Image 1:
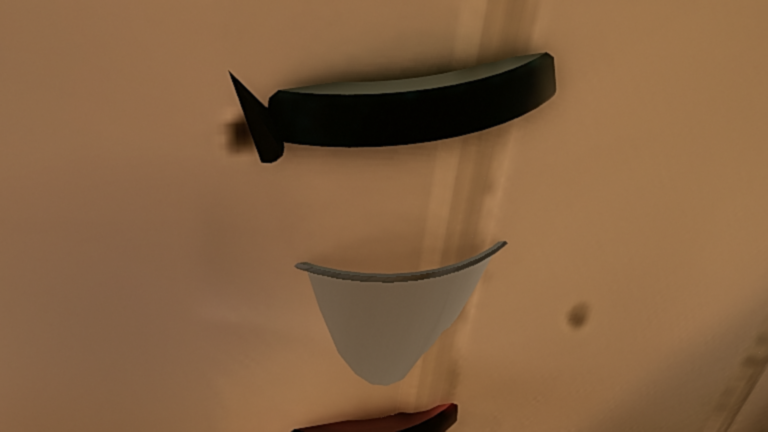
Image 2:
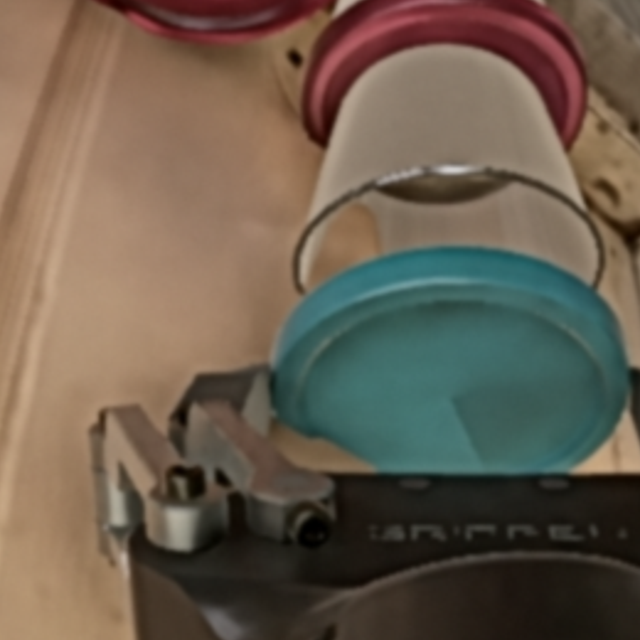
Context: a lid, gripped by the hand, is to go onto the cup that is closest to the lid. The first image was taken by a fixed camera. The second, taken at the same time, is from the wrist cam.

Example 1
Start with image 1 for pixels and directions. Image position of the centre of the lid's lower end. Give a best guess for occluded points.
(374, 57)
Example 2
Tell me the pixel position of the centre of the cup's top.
(369, 169)
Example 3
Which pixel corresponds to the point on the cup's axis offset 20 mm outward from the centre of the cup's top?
(376, 93)
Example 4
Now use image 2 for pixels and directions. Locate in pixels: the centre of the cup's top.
(449, 277)
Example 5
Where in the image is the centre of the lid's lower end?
(450, 377)
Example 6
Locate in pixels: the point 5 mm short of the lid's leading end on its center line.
(451, 394)
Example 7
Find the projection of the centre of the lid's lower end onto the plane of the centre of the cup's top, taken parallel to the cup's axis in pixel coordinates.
(445, 276)
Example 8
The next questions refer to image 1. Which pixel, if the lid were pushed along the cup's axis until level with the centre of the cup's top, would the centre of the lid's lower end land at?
(365, 169)
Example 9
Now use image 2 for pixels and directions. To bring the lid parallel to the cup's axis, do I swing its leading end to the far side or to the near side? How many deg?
8 degrees to the near side
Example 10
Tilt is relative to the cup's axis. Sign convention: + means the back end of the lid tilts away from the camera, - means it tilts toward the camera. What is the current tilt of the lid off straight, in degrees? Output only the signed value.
-8
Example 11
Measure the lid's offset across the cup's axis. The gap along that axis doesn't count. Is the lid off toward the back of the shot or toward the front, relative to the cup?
Toward the front
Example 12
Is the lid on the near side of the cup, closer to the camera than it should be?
Yes
